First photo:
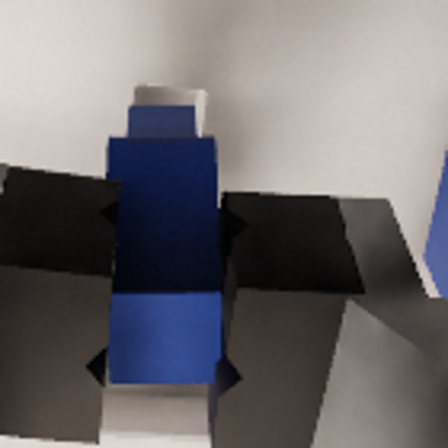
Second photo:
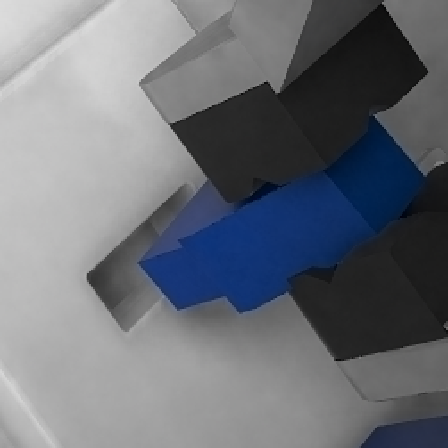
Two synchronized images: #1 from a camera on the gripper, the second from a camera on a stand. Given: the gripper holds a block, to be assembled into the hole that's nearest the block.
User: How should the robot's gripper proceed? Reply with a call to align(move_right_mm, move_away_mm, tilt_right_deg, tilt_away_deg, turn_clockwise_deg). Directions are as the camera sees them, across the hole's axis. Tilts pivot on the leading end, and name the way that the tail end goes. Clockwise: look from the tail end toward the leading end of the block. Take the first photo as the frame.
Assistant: align(0.0, 1.6, 0, 0, 5)

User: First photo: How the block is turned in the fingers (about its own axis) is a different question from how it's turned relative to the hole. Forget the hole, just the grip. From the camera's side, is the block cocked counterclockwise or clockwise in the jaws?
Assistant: counterclockwise

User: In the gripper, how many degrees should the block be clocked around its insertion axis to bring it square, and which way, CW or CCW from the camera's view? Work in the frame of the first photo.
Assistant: 6° CW

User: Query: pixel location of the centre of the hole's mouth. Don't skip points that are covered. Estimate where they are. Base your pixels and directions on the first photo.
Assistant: (163, 168)

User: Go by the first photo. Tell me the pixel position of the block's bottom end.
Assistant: (163, 184)

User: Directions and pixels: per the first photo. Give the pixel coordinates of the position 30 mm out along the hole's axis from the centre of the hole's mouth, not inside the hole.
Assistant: (166, 338)

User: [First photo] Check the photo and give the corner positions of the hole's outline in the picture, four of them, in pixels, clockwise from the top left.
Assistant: (134, 84), (206, 90), (189, 244), (122, 239)

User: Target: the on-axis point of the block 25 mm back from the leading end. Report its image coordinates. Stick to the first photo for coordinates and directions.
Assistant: (164, 333)

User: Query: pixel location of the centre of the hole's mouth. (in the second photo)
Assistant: (158, 254)

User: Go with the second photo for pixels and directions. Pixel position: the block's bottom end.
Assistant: (201, 233)

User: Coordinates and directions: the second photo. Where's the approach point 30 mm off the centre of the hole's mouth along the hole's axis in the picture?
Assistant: (351, 189)

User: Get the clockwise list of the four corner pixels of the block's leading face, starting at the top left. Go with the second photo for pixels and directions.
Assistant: (223, 160), (262, 205), (178, 311), (137, 262)

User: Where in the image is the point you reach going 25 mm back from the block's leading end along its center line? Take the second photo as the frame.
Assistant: (367, 174)

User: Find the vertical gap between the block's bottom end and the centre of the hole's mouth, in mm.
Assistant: 6 mm

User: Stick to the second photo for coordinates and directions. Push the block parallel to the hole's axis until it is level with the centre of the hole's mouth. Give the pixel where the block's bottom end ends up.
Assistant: (165, 245)

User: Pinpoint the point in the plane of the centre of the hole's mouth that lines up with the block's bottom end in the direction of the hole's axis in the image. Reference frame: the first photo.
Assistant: (162, 155)

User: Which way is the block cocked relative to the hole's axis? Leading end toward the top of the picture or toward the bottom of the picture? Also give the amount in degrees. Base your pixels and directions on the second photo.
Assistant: 0 degrees

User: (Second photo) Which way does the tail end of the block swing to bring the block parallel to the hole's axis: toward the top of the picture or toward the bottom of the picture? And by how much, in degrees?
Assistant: 0 degrees
